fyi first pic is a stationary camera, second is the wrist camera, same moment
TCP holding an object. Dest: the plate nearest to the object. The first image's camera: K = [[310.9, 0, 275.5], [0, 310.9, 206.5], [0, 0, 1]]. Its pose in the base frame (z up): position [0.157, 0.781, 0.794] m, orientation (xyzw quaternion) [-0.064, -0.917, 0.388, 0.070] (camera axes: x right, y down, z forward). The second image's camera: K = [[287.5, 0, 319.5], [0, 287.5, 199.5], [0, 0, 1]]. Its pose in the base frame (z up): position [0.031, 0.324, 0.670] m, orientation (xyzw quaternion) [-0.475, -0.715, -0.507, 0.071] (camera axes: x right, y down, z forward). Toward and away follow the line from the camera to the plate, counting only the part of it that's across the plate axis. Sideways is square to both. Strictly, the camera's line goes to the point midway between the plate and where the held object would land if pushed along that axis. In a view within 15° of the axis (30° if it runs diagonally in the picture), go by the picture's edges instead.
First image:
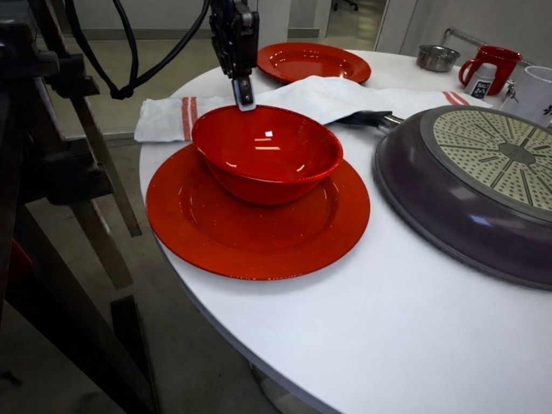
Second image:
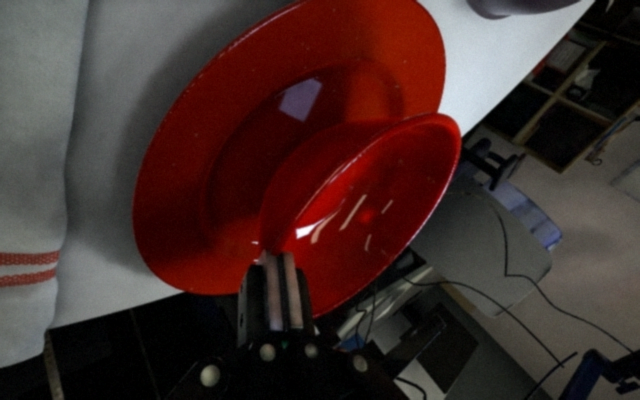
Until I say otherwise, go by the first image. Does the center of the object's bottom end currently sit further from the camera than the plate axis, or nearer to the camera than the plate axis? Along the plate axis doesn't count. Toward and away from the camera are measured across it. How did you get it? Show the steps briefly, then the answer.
The first image: leading end at [262, 178], plate at [260, 186]
The second image: leading end at [320, 186], plate at [320, 187]
Let g be the gap along the axis, d the offset away from the first image's camera, and s the offset to the right in the first image
s ≈ 2.5 mm
In the first image it looks 9.9 mm out along the axis: 0.77 g + 0.64 d = 9.9
In the second image it looks -0.8 mm out along the axis: 0.87 g - 0.49 d - 0.12 s = -0.8
Solving: g = 4.9 mm, d = 9.6 mm
So: further
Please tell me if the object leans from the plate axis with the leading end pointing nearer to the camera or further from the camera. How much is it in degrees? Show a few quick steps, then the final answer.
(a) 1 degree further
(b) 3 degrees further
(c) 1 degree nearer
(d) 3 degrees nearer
Leading end at [262, 178]
50 mm back along its center line: [268, 141]
If it were straight, that would be at [264, 141]
The difference has a component of 1.2 px further from the camera
At about 0.5 px/mm, that's 1.2 / 0.5 = 2.4 mm
Its tail end leans asin(2.4 / 50) = 3° that way, so its leading end points nearer to the camera
So: d
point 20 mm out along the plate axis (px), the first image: [260, 172]
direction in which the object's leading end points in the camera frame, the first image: [-0.16, 0.75, 0.65]
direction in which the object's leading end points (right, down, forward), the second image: [-0.61, -0.59, 0.53]
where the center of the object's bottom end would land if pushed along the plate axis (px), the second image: [316, 182]
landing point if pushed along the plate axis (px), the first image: [262, 181]
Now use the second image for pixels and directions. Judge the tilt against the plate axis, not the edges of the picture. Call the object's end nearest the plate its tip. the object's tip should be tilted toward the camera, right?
yes
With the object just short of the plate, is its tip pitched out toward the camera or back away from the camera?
Back away from the camera
